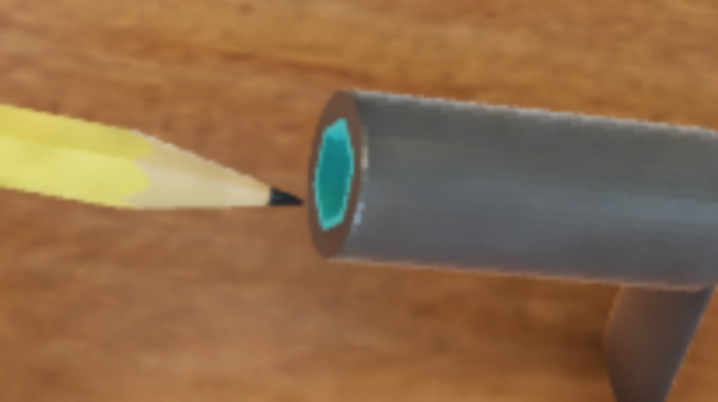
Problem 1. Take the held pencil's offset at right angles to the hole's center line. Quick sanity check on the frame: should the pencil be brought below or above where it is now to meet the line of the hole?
Above

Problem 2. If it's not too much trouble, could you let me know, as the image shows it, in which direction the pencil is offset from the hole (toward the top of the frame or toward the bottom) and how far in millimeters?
Toward the bottom of the frame, 3.1 mm

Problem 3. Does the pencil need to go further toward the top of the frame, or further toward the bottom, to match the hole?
Further toward the top

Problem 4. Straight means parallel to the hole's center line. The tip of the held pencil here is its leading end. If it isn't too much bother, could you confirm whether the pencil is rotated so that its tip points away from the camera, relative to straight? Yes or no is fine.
Yes

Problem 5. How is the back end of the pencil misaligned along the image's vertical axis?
Tilted up

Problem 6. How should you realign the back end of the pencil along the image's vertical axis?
Tilt it down

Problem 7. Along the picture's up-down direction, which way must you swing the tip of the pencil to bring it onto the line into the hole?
Upward
